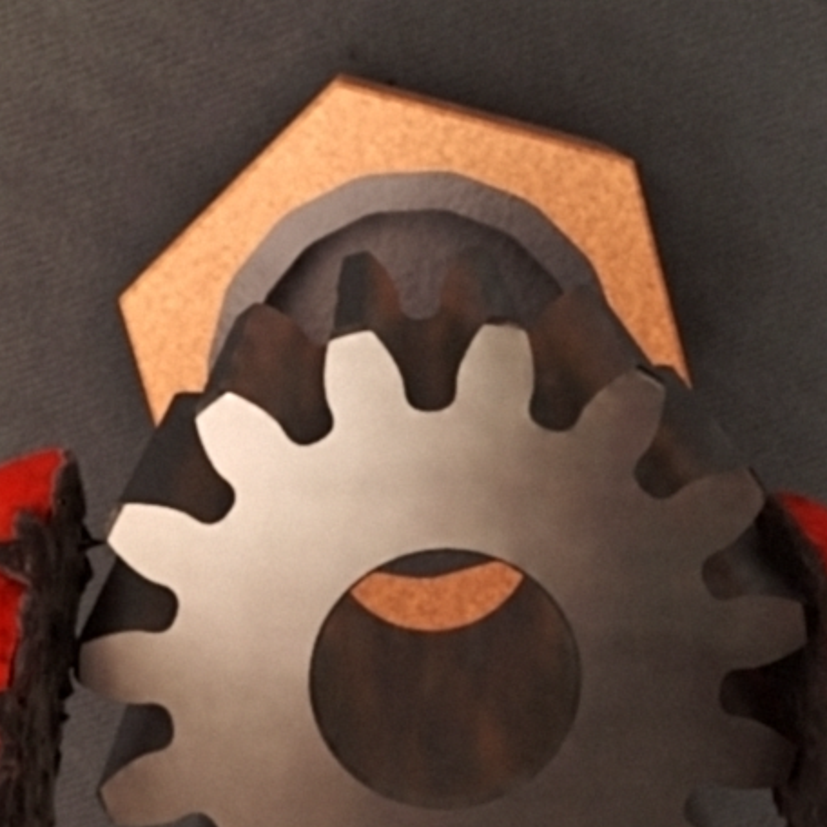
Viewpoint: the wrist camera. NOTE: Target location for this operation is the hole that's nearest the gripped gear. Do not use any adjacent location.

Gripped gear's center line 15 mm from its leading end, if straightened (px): x=440, y=605
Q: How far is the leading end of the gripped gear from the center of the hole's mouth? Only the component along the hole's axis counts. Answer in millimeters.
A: Unclear from nearly end-on: roughly 79 to 101 mm. A look from the side would help.
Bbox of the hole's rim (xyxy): [247, 210, 584, 541]
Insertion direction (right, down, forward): [-0.03, -0.10, 0.99]
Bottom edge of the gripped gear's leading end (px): x=431, y=805
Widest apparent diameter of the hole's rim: 338 px
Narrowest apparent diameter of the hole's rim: 330 px
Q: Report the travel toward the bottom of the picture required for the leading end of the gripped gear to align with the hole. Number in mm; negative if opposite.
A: 9.6
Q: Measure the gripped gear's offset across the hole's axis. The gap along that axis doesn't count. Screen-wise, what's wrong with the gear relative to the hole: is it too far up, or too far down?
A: It's too far up on the screen.
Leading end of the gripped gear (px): x=431, y=529
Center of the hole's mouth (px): x=416, y=376
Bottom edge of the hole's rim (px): x=416, y=541
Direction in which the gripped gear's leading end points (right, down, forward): [-0.02, -0.11, 0.99]
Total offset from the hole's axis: 9.7 mm
